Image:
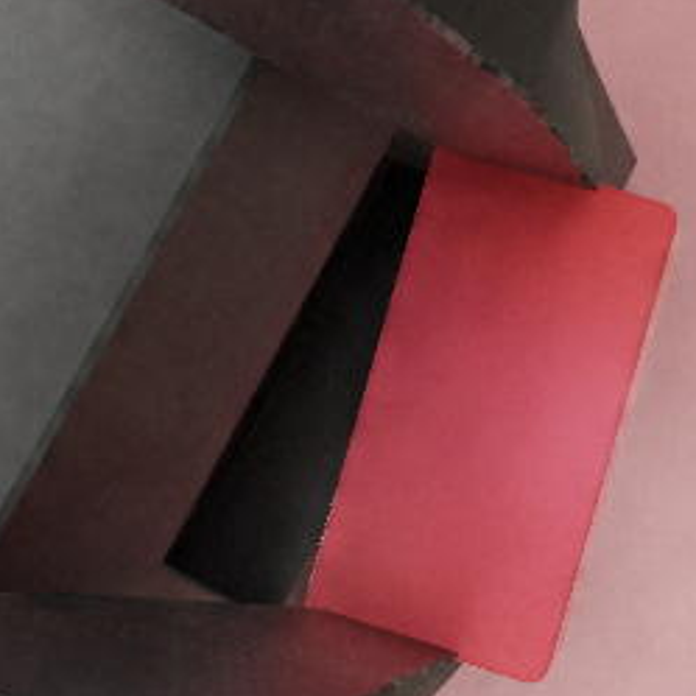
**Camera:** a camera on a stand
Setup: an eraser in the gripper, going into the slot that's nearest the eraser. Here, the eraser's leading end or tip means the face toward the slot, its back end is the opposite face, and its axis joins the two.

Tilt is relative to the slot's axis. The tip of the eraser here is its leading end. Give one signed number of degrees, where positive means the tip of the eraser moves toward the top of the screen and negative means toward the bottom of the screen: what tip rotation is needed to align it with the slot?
7
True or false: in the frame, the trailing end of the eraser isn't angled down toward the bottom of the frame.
True
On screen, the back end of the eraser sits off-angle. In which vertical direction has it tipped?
Up
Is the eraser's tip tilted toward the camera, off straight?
Yes.
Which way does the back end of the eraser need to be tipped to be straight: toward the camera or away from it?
The back end needs to be tipped toward the camera.
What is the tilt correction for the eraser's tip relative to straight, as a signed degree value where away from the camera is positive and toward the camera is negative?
+17°
